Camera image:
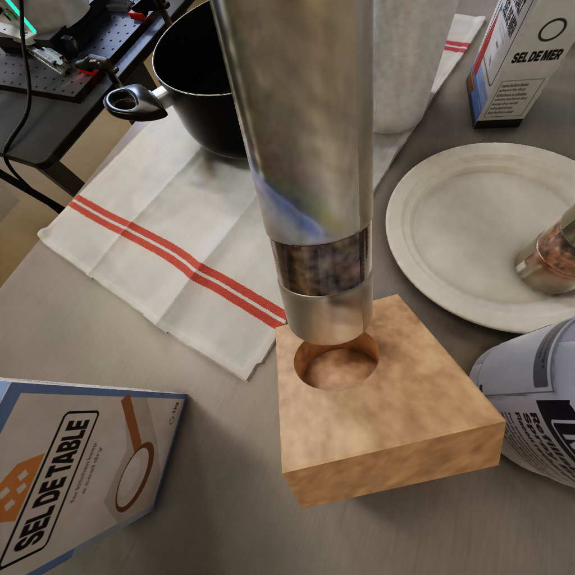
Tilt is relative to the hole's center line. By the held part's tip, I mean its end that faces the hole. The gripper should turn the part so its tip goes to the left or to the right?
So the tip goes to the right.
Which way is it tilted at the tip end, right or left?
left
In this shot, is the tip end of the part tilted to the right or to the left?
It's tilted to the left.
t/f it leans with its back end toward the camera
true
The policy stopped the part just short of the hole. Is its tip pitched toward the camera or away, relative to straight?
Its tip is pitched away from the camera.
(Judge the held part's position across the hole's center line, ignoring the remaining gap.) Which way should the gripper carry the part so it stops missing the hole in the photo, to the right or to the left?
It should carry it to the left.
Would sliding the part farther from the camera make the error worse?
Yes
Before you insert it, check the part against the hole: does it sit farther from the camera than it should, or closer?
Farther
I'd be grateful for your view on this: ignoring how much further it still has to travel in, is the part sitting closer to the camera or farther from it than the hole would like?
farther
